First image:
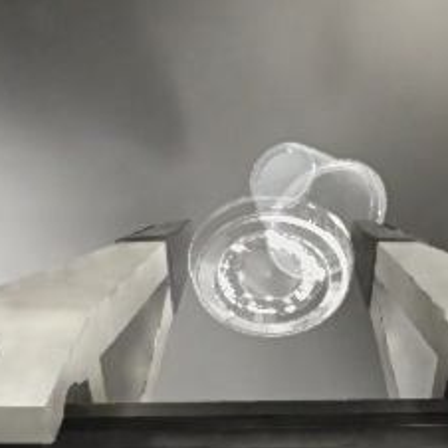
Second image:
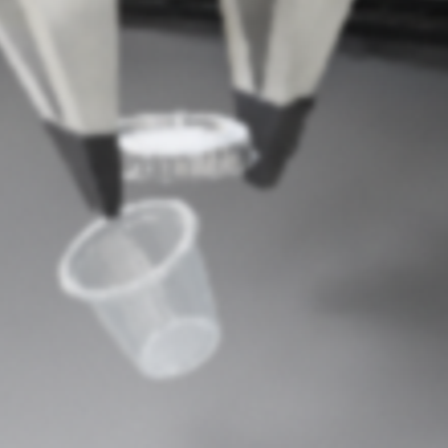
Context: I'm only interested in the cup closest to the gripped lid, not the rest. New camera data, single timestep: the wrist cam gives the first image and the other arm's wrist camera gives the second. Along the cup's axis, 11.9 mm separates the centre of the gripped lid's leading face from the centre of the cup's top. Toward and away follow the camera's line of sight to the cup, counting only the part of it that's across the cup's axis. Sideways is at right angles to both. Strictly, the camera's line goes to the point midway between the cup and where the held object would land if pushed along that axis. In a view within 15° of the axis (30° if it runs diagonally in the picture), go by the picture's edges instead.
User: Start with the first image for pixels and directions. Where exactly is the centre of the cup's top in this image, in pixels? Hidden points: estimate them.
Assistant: [330, 223]
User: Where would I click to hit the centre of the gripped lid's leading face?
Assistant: [272, 263]
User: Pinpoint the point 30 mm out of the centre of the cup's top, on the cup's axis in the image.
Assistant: [382, 276]
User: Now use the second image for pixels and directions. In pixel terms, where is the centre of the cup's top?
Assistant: [126, 245]
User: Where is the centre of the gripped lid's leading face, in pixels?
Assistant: [174, 157]
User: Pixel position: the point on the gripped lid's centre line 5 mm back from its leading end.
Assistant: [172, 139]
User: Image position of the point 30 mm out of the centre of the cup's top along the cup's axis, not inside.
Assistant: [75, 154]
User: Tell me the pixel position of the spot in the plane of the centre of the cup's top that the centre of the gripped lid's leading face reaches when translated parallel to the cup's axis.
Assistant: [193, 193]
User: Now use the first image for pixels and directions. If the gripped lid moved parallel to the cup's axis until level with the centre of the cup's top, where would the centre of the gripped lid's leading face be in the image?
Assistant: [256, 242]
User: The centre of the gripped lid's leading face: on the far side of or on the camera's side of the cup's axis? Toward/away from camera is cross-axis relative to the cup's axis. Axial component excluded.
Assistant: camera's side
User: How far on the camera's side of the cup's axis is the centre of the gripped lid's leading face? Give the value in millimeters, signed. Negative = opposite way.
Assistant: +14.6
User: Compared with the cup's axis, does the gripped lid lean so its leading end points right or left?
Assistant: right
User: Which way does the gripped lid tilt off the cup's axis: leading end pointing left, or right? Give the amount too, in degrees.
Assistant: 21° right
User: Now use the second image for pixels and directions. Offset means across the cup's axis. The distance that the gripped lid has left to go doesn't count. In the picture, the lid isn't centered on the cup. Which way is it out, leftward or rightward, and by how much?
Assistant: Rightward, 24.3 mm
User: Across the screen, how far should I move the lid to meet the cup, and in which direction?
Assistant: 24.3 mm to the left
